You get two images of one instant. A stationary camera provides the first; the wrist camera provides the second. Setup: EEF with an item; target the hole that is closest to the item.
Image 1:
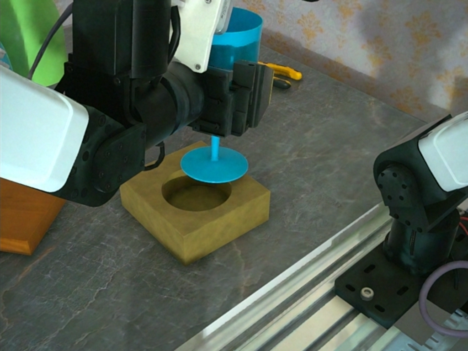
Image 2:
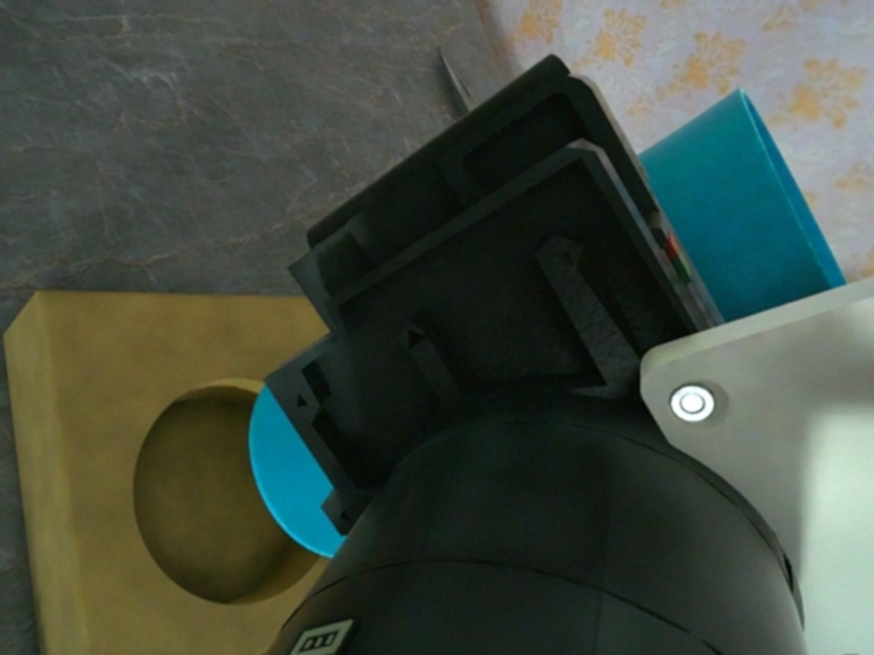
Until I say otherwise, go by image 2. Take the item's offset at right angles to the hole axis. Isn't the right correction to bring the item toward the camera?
Yes
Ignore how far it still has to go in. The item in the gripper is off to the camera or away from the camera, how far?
Away from the camera, 27.8 mm.
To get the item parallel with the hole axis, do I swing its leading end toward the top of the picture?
Yes
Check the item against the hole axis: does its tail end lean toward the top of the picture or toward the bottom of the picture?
Up
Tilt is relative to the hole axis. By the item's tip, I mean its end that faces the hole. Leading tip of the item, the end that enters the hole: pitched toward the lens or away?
Toward the lens
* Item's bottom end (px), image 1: [214, 164]
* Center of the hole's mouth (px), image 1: [196, 188]
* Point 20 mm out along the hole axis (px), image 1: [196, 173]
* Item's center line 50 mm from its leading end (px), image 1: [216, 124]
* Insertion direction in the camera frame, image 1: [-0.01, 0.79, 0.61]
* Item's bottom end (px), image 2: [337, 451]
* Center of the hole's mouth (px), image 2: [248, 484]
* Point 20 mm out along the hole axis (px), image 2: [278, 473]
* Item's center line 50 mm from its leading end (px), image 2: [437, 411]
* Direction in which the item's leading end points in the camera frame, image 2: [-0.74, 0.37, 0.56]
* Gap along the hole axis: 18.2 mm
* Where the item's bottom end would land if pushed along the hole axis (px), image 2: [309, 461]
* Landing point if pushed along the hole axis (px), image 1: [214, 177]
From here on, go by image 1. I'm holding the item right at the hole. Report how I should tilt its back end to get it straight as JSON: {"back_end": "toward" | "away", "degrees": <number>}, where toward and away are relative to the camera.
{"back_end": "toward", "degrees": 5}
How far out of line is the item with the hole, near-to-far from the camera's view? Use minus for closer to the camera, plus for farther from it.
+19.1 mm
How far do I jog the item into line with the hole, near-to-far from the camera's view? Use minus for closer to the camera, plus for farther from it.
-19.1 mm
